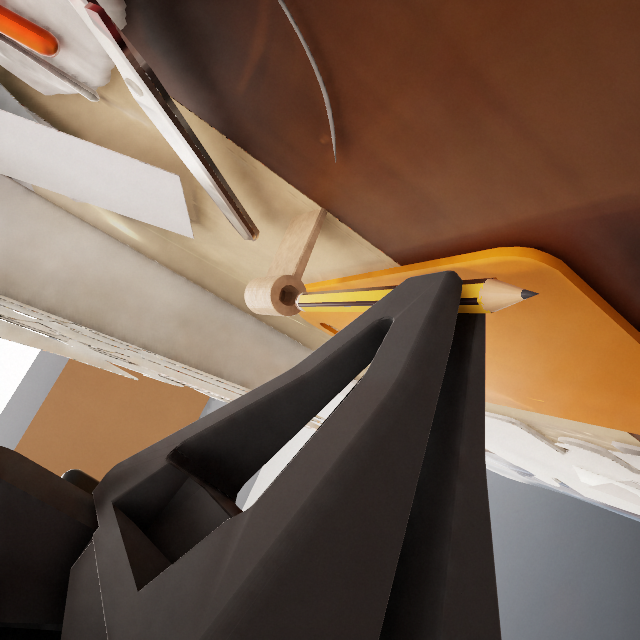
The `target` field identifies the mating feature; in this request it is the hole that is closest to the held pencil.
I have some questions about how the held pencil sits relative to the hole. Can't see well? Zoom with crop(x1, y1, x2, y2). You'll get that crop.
crop(260, 260, 360, 360)
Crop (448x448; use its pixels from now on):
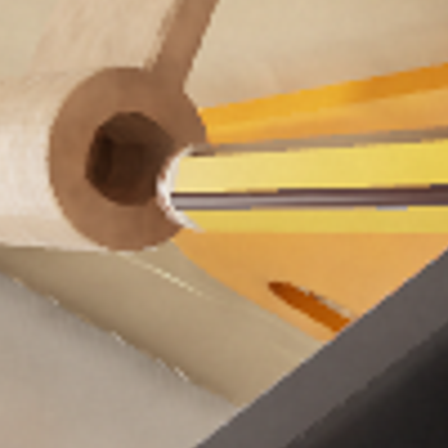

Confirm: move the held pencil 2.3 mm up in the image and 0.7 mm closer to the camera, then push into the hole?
No. Swing the held pencil's back end 4° farther from the camera, pivoting on its leading end. Then make that move, and guide it straight in.
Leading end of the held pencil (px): (188, 187)
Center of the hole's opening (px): (130, 159)
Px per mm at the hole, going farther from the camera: 10.7
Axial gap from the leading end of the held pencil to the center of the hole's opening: 8.6 mm
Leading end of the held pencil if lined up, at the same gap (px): (180, 159)
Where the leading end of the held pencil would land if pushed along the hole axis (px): (138, 186)
